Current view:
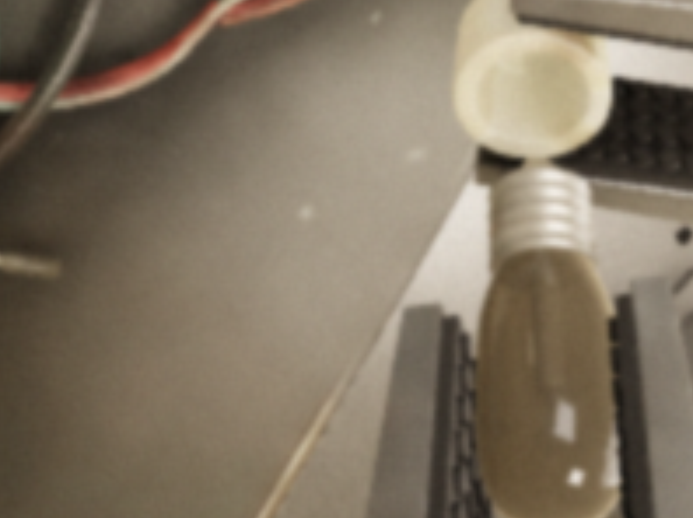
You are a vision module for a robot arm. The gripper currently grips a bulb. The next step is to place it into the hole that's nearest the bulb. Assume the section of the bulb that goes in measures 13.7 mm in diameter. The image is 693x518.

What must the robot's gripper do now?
Swing the bulb's back end 3 degrees left and 15 degrees closer to the camera, pivoting on its leading end. Shift the bulb 1 mm left and 8 mm closer to the camera. Then guide it straight in.
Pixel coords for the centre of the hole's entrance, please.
[531, 99]
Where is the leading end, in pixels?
[537, 164]
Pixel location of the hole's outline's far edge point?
[531, 144]
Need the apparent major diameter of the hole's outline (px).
114 px
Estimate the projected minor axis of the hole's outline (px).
90 px
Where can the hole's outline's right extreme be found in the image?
[589, 100]
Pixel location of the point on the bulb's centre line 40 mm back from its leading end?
[555, 476]
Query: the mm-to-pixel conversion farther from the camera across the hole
5.9
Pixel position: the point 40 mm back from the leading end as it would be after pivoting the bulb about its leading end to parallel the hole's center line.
[536, 426]
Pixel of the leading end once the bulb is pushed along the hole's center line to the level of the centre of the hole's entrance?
[537, 146]
